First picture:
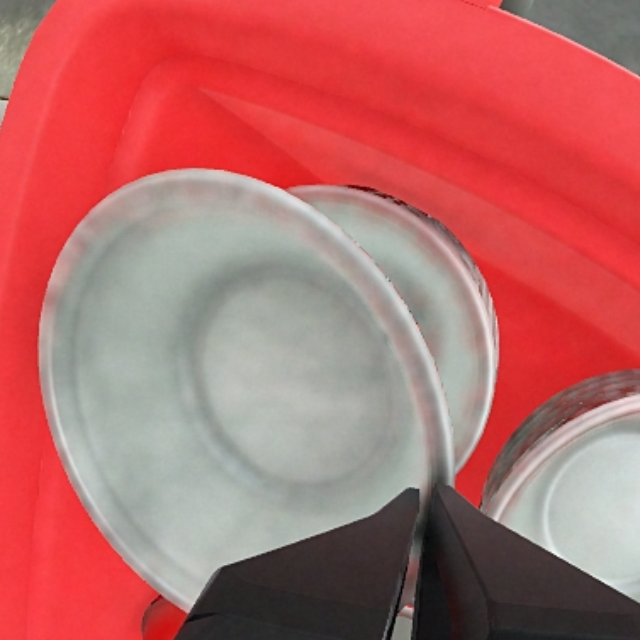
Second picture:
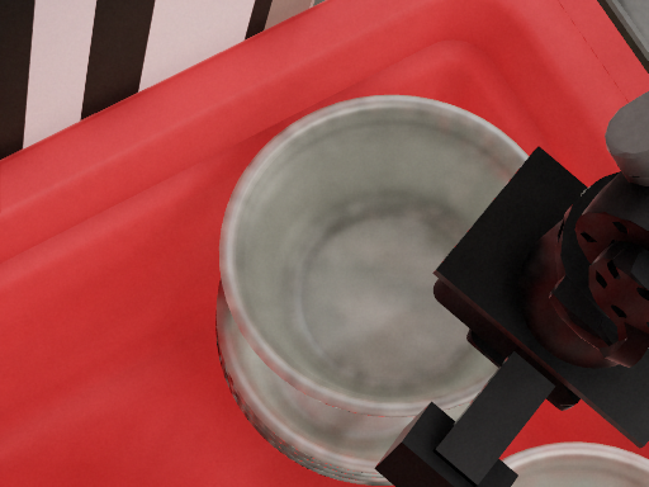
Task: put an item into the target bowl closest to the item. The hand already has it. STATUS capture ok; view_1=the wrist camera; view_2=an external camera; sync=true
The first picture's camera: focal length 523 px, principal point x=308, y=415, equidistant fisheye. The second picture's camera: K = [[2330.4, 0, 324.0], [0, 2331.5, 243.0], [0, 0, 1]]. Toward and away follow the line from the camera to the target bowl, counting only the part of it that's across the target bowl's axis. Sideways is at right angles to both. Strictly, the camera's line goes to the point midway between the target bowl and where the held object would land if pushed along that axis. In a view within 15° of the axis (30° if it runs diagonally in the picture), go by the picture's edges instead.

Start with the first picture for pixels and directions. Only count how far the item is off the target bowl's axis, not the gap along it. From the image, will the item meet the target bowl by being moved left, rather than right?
Yes

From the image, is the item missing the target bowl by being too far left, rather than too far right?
No

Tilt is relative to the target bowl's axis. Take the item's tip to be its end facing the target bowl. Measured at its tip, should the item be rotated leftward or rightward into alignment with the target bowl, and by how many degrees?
Leftward, 8°

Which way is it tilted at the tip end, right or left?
right

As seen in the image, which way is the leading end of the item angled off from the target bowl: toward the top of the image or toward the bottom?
top

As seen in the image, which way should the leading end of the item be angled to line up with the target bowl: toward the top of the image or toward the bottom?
bottom
